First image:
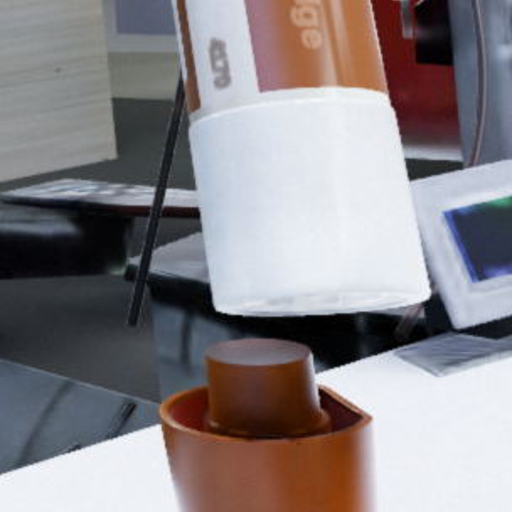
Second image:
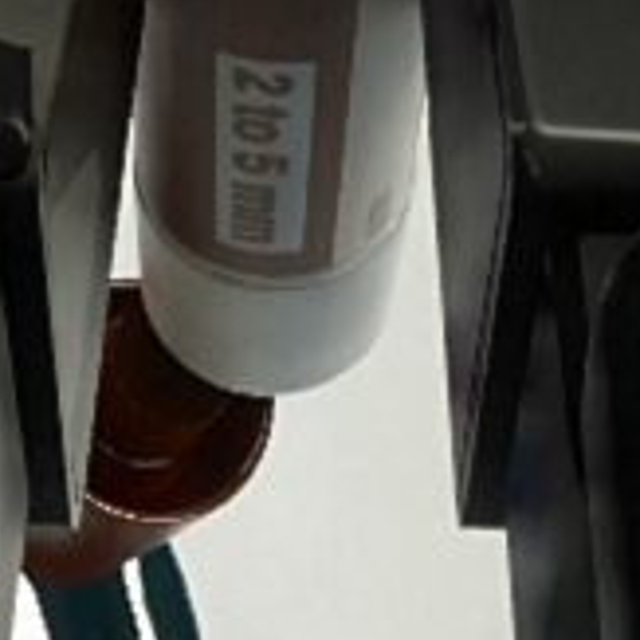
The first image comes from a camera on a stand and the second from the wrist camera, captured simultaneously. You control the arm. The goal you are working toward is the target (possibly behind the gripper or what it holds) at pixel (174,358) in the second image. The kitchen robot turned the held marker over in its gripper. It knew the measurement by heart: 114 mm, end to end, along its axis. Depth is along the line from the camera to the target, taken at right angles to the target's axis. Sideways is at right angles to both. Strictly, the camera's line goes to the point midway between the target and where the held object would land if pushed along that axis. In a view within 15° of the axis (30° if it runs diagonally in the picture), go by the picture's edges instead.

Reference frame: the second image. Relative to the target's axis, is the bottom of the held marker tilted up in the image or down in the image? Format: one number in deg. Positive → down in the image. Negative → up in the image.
1
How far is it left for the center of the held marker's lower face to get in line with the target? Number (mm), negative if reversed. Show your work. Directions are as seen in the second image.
Bottom at (269, 269), target at (174, 358)
Gap along the axis ≈ 5.1 mm
Pushed straight on, it lands at (244, 298)
Its miss has a component of 68.3 px right
Scale that way ≈ 13.72 px/mm
Offset = 68.3 / 13.72 = 5.0 mm
Final answer: 5.0
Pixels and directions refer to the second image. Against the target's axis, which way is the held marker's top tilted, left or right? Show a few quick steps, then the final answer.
Bottom at (269, 269)
30 mm back along its center line: (280, 34)
If it were straight, that would be at (451, 60)
The difference has a component of 162.4 px left
At about 16.41 px/mm, that's 162.4 / 16.41 = 9.9 mm
Its top leans asin(9.9 / 30) = 19° that way, so its bottom points right
Final answer: Left
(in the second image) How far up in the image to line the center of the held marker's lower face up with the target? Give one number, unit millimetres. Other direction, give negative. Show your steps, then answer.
Bottom at (269, 269), target at (174, 358)
Gap along the axis ≈ 5.1 mm
Pushed straight on, it lands at (244, 298)
Its miss has a component of 70.5 px up in the image
Scale that way ≈ 14.07 px/mm
Offset = 70.5 / 14.07 = 5.0 mm
Final answer: -5.0
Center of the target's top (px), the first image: (257, 351)
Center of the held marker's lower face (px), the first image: (320, 305)
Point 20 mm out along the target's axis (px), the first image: (231, 132)
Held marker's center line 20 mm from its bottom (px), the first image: (282, 83)
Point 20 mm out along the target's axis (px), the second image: (277, 237)
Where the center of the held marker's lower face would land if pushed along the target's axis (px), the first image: (327, 363)
